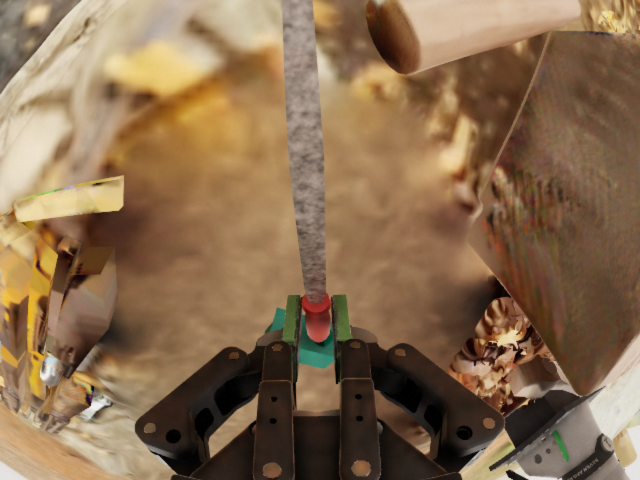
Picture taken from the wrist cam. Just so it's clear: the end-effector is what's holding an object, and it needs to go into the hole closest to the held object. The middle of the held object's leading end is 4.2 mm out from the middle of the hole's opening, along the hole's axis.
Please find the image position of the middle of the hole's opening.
[322, 335]
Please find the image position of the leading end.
[318, 334]
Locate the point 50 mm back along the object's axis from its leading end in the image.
[316, 308]
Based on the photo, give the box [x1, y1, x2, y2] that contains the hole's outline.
[311, 325, 333, 346]
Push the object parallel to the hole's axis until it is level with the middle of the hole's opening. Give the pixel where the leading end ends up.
[317, 336]
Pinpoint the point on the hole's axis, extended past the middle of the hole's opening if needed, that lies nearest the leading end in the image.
[323, 333]
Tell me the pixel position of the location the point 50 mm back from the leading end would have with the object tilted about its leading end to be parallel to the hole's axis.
[340, 306]
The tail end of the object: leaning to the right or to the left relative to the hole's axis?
left
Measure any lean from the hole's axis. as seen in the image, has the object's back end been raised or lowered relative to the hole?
it's been lowered.
